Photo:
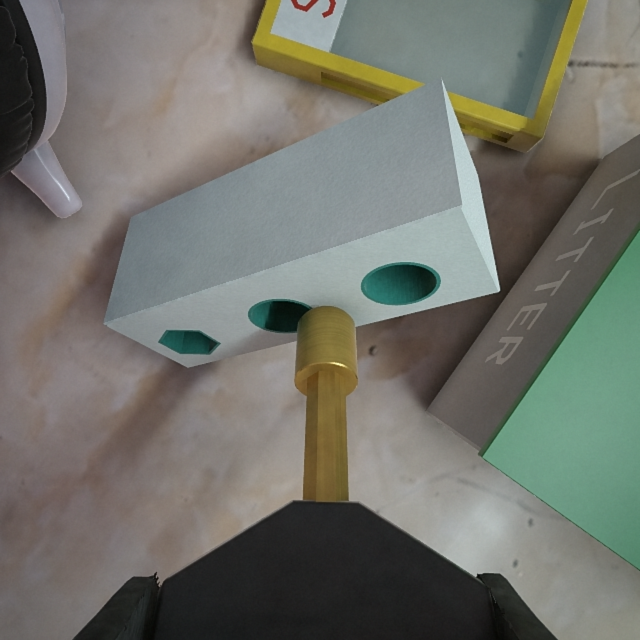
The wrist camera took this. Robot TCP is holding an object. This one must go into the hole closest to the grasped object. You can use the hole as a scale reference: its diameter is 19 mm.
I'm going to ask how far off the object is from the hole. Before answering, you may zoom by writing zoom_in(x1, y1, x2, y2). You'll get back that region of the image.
zoom_in(150, 240, 460, 550)
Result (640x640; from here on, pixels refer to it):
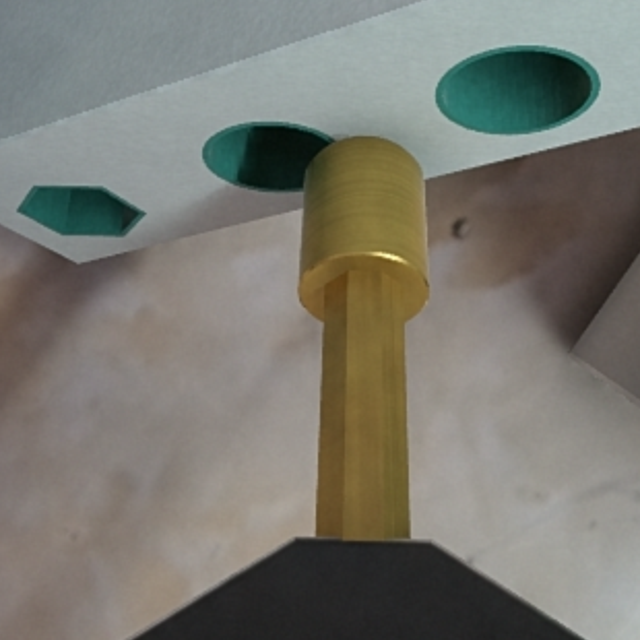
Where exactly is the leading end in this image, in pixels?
(364, 171)
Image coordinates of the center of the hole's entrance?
(275, 159)
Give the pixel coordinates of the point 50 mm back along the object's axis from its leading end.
(362, 501)
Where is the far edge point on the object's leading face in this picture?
(361, 209)
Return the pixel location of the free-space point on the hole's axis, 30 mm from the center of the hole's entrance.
(263, 359)
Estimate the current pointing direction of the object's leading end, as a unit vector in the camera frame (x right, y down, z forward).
[0.01, -0.72, 0.70]
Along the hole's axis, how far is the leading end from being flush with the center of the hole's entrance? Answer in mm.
2.0 mm
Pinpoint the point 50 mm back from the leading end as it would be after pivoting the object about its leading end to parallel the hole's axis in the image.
(361, 537)
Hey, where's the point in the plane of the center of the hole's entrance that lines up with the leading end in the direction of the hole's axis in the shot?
(364, 159)
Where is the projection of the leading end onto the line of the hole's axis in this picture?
(274, 171)
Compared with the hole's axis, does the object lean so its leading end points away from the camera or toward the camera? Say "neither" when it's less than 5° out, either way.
away
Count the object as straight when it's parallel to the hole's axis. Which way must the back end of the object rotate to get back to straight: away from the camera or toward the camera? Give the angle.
Away from the camera, 15°
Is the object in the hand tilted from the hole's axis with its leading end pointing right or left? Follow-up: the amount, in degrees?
right, 1°
